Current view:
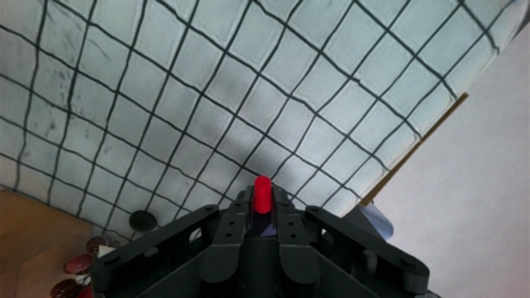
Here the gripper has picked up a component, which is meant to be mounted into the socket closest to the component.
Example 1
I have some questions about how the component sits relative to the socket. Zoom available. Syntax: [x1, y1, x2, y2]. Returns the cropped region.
[210, 130, 320, 240]
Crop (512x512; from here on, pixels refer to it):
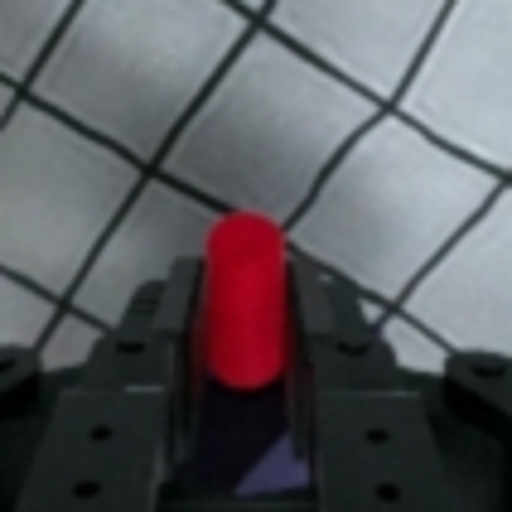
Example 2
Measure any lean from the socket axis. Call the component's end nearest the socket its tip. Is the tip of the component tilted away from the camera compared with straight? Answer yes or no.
yes
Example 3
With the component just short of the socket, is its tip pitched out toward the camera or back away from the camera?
Back away from the camera
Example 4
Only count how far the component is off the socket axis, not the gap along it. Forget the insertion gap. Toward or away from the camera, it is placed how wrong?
Too much toward the camera
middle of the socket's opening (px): [250, 367]
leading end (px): [246, 355]
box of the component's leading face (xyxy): [209, 324, 283, 388]
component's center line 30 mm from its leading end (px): [245, 259]
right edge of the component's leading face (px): [284, 353]
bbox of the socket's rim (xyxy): [207, 339, 293, 398]
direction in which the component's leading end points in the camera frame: [0.00, 0.82, 0.57]
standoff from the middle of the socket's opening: 5.5 mm
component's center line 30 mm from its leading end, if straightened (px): [241, 233]
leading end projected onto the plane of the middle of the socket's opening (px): [247, 376]
